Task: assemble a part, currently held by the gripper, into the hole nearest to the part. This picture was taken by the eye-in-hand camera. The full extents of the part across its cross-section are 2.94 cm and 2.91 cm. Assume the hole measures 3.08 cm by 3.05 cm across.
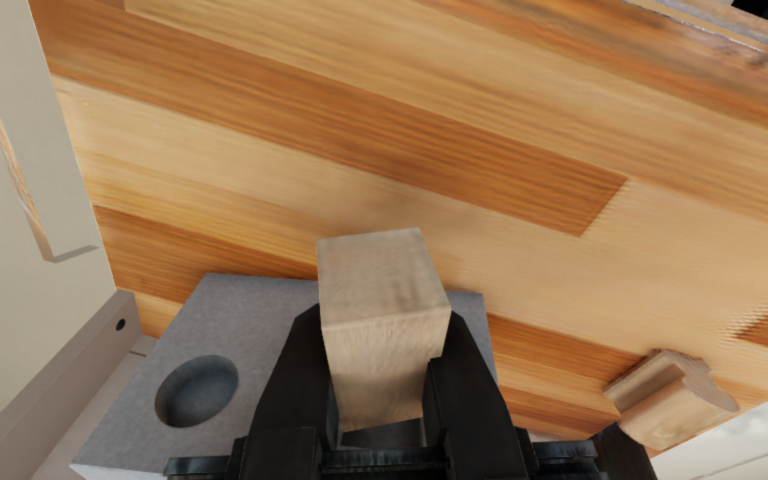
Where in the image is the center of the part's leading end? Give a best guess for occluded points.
(378, 383)

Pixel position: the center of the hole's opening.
(382, 406)

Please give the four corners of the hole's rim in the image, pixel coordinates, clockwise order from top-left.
(350, 366), (423, 373), (422, 454), (335, 445)

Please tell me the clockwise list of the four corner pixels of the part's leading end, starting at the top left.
(334, 353), (407, 341), (427, 417), (342, 433)

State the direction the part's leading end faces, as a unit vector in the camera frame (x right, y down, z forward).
[-0.01, 0.73, 0.68]

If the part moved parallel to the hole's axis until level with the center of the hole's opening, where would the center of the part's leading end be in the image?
(378, 400)

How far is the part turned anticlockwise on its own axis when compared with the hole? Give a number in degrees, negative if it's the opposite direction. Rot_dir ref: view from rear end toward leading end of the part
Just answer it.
16

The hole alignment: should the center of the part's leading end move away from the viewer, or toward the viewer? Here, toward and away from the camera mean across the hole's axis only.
Toward

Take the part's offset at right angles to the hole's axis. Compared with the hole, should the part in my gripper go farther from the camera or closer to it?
It should go closer to the camera.

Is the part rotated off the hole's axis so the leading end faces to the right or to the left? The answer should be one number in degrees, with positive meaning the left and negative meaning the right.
0

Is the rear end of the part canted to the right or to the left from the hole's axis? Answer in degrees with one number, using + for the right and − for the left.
0

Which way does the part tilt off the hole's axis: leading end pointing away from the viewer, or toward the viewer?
Away

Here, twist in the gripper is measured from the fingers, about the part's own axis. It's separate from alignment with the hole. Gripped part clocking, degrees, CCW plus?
+8°

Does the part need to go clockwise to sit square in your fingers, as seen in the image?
Yes
